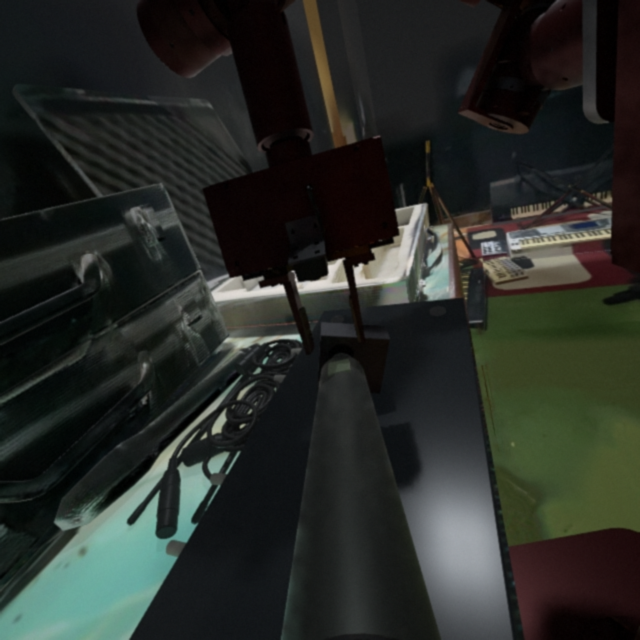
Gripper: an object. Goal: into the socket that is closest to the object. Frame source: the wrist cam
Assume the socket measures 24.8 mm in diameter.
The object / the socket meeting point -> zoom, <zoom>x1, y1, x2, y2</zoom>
<zoom>290, 330, 420, 460</zoom>
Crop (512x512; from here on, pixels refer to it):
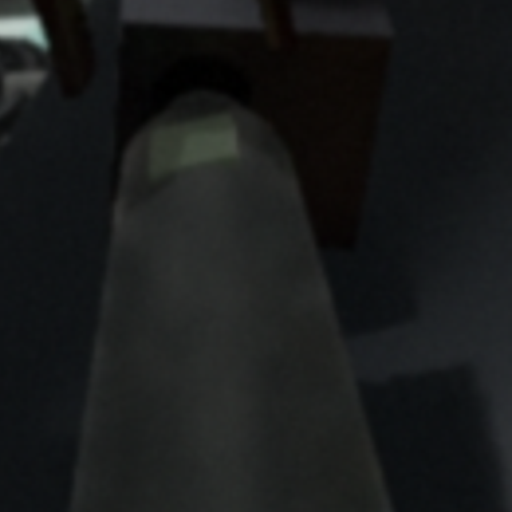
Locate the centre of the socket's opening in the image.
[201, 97]
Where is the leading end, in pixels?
[203, 135]
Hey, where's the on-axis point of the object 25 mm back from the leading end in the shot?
[206, 173]
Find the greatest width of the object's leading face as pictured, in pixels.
94
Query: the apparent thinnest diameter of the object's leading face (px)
89
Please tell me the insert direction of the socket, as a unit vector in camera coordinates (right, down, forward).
[0.01, -0.45, 0.89]
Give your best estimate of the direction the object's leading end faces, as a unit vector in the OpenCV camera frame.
[0.04, -0.20, 0.98]
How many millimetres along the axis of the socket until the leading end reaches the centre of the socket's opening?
19 mm
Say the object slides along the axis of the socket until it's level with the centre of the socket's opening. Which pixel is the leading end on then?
[200, 91]
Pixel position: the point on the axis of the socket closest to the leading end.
[204, 141]
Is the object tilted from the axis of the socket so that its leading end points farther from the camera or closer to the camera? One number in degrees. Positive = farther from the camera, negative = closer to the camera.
15.5
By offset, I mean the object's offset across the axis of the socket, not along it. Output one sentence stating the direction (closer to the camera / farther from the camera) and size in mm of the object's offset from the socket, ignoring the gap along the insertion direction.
The object is 2 mm closer to the camera.
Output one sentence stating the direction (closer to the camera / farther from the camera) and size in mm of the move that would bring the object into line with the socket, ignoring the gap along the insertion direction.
Move it 2 mm farther from the camera.
